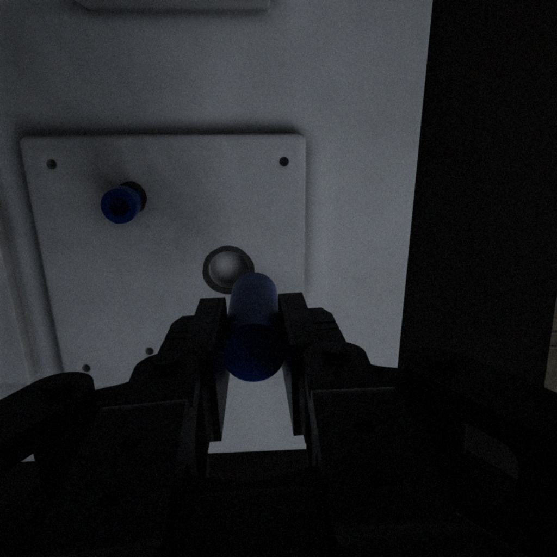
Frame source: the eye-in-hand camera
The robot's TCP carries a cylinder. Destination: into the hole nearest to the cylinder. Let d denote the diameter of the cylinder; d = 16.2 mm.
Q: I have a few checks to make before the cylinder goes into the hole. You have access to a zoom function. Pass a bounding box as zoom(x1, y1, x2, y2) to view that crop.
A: zoom(170, 180, 400, 410)
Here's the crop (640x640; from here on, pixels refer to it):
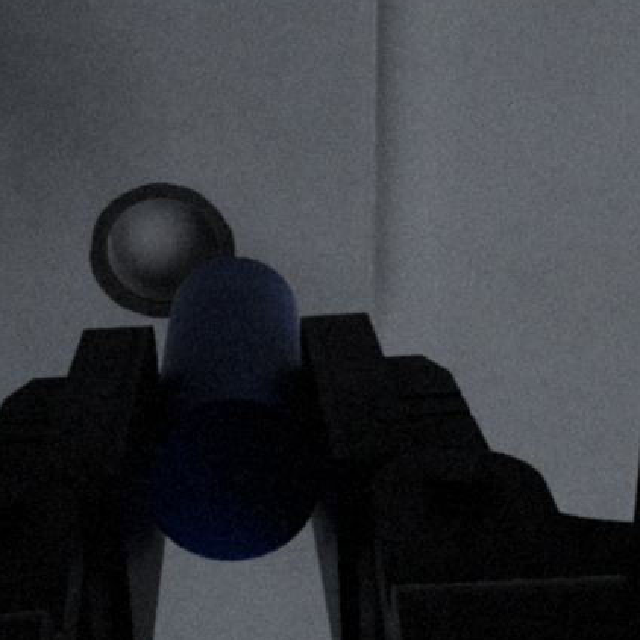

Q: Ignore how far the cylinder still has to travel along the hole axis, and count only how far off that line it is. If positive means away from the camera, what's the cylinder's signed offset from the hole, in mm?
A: -3.3 mm

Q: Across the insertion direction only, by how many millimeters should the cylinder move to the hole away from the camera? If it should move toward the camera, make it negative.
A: +3.3 mm

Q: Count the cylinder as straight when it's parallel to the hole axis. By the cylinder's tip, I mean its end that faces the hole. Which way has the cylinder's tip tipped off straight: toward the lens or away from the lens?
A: Away from the lens, by 3°.

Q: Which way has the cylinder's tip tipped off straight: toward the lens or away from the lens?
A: Away from the lens, by 3°.

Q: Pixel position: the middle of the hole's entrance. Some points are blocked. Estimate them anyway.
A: x=162, y=251

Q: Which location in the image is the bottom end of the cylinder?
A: x=234, y=316

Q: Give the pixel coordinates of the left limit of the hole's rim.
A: x=106, y=247

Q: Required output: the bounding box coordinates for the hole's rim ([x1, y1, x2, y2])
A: [106, 198, 218, 302]

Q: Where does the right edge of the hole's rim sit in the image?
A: x=218, y=255

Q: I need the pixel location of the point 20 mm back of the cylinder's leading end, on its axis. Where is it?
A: x=233, y=371

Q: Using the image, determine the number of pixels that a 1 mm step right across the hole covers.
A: 6.5

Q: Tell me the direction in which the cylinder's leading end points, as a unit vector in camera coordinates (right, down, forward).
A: [-0.05, -0.28, 0.96]

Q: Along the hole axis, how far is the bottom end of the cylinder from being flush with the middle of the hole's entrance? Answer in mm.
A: 33.5 mm

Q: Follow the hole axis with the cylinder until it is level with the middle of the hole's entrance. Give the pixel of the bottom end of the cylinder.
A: x=232, y=235

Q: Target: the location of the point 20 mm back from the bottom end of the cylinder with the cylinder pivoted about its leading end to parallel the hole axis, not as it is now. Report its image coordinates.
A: x=235, y=381

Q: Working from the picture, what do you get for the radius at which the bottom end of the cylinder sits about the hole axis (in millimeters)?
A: 11.1
